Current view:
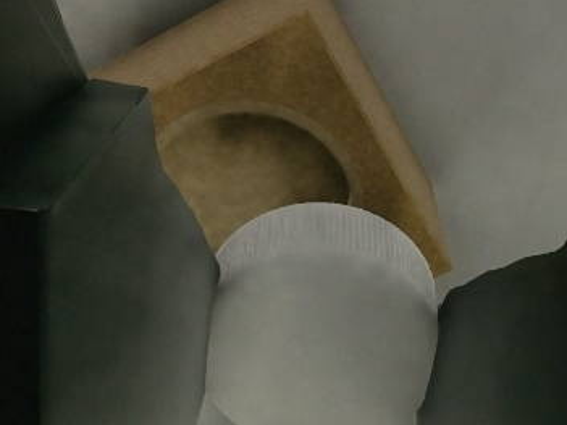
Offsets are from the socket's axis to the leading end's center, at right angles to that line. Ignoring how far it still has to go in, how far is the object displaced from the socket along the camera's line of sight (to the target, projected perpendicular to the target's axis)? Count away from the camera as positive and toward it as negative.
+1.3 mm

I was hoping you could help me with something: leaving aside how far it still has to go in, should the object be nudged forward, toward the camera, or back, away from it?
forward

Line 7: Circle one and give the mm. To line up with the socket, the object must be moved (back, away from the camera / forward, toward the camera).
Forward, toward the camera, 1.3 mm

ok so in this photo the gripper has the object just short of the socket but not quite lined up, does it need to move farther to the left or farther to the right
farther to the left
